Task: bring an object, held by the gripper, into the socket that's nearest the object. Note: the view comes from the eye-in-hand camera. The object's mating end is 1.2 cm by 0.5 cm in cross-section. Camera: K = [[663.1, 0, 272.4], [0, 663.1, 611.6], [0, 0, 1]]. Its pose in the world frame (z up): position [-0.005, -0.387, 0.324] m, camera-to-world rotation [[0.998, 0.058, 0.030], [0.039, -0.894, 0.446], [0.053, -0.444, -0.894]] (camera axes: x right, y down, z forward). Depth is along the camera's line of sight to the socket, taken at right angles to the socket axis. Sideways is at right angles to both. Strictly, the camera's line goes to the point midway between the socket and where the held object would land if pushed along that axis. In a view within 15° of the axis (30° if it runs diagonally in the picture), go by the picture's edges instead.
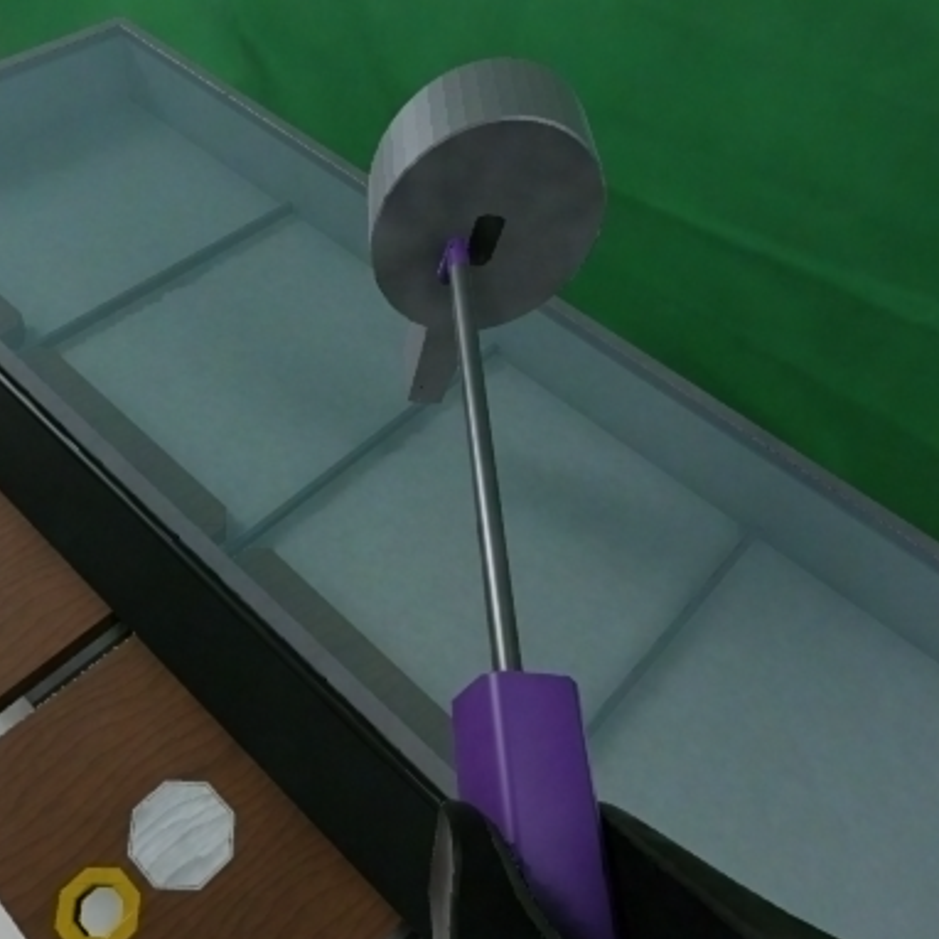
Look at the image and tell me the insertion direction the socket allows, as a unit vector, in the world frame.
[0.00, 1.00, 0.00]
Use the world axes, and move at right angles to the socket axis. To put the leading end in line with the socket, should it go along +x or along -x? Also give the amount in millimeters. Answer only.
+x, 9 mm
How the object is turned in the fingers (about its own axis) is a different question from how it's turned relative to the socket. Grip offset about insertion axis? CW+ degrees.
+6°
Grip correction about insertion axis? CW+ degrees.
-6°
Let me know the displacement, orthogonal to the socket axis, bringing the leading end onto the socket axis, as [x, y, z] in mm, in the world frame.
[9.3, 0.0, 0.8]
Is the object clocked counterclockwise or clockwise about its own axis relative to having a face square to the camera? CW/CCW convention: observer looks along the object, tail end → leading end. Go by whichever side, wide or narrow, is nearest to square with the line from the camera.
Clockwise
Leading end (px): (451, 256)
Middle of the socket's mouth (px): (483, 241)
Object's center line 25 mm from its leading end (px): (458, 320)
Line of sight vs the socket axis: 36 degrees
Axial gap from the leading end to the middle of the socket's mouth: 6 mm
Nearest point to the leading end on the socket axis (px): (485, 256)
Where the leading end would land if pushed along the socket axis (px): (449, 241)
